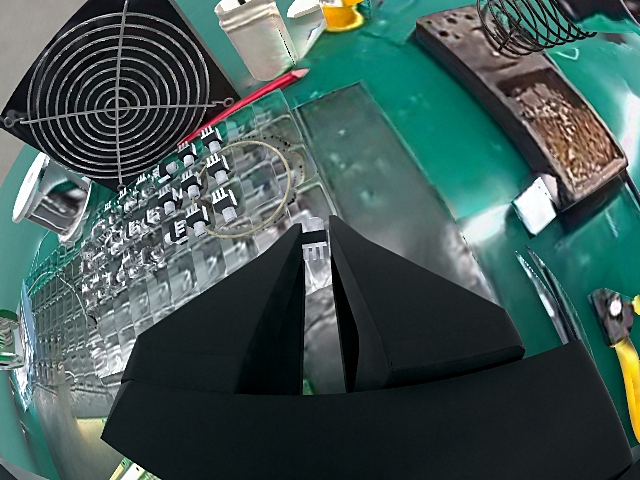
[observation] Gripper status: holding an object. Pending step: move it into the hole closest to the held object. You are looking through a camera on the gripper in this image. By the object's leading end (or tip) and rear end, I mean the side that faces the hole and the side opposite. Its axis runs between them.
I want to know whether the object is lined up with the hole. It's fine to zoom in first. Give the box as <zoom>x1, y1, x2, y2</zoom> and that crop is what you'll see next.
<zoom>270, 180, 410, 320</zoom>
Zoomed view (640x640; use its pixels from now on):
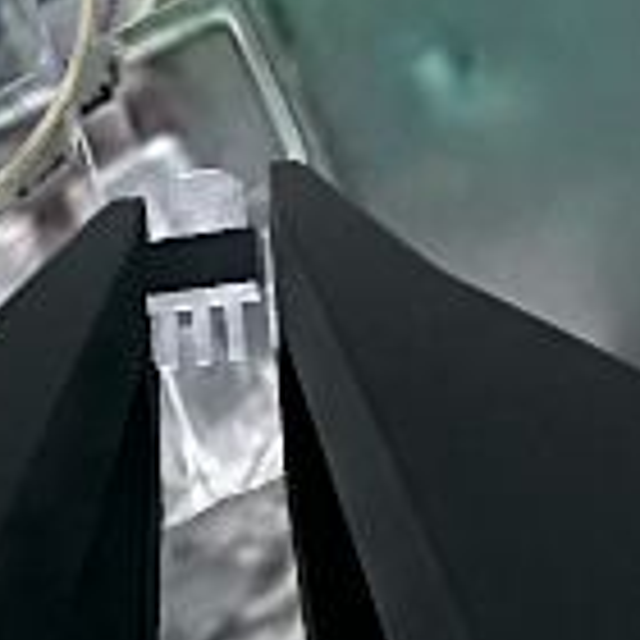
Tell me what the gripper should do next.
It's lined up and straight, so slide it straight in.
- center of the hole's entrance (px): x=266, y=334
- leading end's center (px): x=225, y=295
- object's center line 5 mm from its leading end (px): x=211, y=278
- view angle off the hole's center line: 18°
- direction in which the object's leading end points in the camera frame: [0.24, 0.29, 0.93]
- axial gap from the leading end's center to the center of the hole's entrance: 10.5 mm
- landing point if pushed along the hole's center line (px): x=254, y=323
